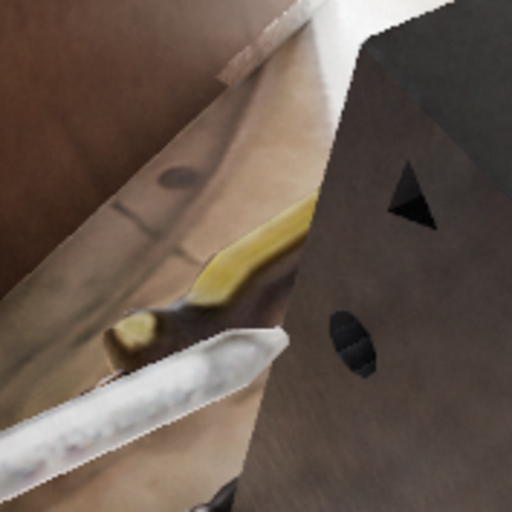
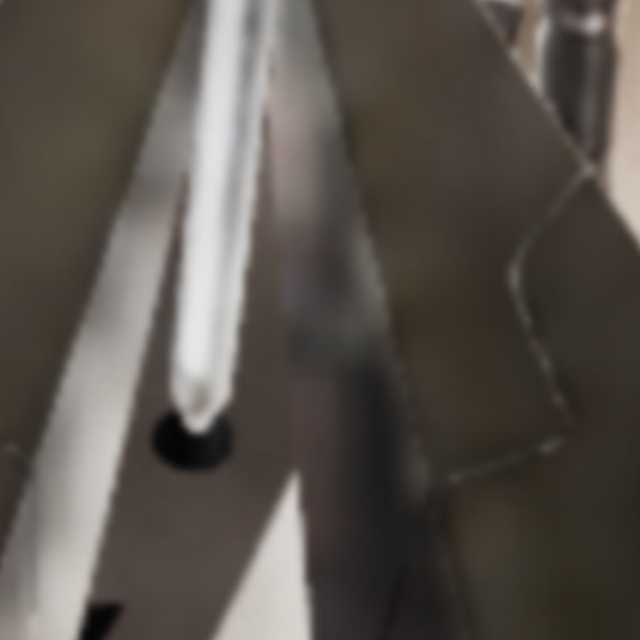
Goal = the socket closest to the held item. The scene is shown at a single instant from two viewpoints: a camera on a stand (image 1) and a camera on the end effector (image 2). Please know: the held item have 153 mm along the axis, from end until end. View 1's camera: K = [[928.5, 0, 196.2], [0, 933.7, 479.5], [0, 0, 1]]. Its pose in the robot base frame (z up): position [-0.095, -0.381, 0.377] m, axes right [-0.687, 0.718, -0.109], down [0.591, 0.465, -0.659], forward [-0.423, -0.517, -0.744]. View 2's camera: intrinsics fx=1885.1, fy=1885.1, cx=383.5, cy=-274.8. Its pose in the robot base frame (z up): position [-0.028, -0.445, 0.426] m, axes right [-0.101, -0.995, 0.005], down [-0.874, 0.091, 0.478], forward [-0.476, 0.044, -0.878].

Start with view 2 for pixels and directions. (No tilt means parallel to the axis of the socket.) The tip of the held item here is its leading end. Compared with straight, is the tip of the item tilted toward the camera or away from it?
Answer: The tip is tilted 5° away from the camera.
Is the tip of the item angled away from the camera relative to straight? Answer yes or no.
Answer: yes
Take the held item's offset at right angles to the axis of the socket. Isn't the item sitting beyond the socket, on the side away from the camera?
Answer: No
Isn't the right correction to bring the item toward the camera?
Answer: No
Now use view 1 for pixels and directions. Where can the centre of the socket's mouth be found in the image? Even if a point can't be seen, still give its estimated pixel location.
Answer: (352, 343)
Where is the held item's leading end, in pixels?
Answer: (282, 337)
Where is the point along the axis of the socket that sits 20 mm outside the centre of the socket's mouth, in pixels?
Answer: (156, 450)
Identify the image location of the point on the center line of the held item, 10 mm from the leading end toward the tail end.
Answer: (177, 384)
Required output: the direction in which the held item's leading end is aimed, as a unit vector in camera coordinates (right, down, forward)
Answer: [0.84, -0.41, 0.35]
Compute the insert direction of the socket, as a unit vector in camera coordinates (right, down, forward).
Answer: [0.83, -0.47, 0.29]
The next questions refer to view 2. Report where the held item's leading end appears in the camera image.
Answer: (196, 422)
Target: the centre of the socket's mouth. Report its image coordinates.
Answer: (192, 439)
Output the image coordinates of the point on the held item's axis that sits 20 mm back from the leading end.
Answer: (220, 239)
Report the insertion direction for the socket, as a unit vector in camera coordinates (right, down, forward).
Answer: [-0.13, 0.87, 0.47]
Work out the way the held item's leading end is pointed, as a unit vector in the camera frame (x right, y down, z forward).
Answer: [-0.14, 0.83, 0.54]
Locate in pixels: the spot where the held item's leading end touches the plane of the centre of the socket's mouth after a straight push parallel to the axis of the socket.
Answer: (188, 487)
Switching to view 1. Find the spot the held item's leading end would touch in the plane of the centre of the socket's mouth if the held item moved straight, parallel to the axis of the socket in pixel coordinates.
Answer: (352, 301)
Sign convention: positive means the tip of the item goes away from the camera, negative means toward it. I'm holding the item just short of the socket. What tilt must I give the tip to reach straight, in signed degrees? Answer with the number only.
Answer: -3
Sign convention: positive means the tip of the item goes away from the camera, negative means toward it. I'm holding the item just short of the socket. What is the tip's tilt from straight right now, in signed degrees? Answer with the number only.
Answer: 3
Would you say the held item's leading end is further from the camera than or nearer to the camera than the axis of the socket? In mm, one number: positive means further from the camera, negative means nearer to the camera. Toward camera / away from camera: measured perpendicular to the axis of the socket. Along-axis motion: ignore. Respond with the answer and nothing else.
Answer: -3.3
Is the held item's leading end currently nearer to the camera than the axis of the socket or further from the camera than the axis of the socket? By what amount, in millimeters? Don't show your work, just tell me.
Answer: Nearer, 3.3 mm
